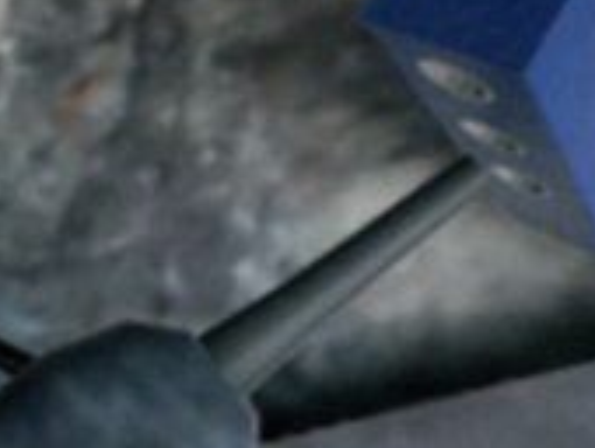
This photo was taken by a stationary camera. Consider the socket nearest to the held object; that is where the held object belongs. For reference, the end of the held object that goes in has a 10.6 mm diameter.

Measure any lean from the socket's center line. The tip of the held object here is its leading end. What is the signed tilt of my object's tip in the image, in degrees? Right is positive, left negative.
21.1°
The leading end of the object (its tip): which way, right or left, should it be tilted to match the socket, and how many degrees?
Left, 21.1°
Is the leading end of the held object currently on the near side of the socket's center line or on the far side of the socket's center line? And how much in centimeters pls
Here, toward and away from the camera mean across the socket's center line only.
Unclear from this view: somewhere between 0.4 cm to the near side and 0.9 cm to the far side. I'd look again from closer, or from another side.
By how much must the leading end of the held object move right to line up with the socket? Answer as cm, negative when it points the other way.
-0.1
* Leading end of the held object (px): (477, 169)
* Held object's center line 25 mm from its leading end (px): (372, 250)
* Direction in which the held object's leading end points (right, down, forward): [0.79, -0.61, -0.04]
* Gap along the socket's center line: 0.6 cm
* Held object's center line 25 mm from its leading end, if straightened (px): (410, 282)
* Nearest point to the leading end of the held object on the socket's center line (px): (475, 163)
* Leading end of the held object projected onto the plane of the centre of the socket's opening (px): (493, 144)
